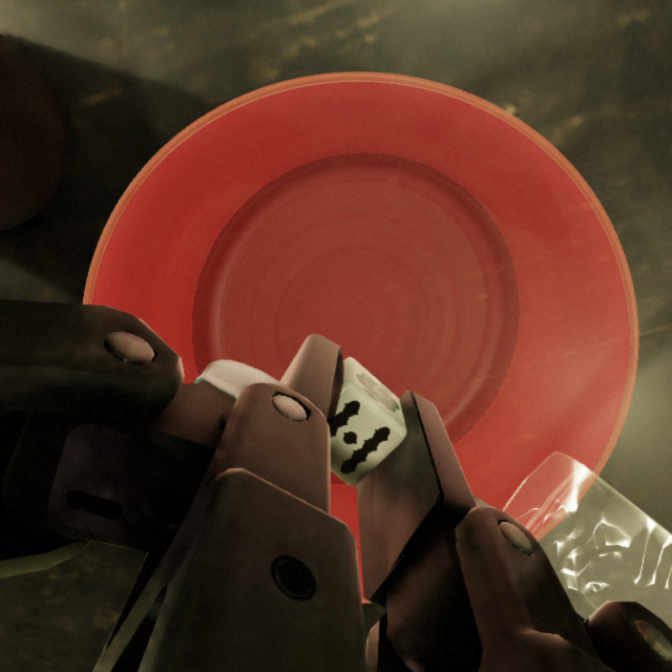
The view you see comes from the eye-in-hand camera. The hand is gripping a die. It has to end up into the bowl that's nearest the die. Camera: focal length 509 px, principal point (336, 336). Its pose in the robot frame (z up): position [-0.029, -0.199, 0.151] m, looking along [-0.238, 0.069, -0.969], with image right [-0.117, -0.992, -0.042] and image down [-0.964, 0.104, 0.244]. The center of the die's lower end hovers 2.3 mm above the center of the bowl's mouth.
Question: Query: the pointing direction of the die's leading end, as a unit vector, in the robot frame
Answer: [0.03, 0.02, -1.00]

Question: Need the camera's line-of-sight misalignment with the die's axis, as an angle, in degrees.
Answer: 23

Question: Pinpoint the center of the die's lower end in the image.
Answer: (351, 403)

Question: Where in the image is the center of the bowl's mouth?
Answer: (353, 371)

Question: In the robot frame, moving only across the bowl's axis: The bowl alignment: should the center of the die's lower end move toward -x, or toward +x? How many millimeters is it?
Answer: 6 mm +x

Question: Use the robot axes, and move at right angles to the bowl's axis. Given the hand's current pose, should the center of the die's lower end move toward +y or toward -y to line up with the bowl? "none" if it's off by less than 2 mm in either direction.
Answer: none

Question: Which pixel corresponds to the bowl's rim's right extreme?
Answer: (629, 380)

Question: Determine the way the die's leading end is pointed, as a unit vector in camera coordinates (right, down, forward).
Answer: [0.02, -0.27, 0.96]

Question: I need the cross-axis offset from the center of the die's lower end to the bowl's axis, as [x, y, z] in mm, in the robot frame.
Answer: [6.2, -1.1, 0.0]

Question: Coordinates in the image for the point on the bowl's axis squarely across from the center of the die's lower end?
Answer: (353, 375)

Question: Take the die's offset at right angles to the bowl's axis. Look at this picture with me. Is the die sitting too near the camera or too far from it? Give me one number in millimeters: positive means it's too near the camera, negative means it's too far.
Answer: -6 mm

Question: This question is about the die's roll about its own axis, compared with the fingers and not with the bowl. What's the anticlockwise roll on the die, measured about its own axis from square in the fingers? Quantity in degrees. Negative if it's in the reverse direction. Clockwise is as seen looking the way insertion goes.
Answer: -11

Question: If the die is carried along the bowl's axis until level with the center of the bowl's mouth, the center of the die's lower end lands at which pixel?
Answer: (351, 399)

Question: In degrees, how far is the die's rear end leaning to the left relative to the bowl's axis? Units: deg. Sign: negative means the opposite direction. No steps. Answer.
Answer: -1

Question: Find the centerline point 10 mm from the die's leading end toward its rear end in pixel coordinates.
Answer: (351, 423)
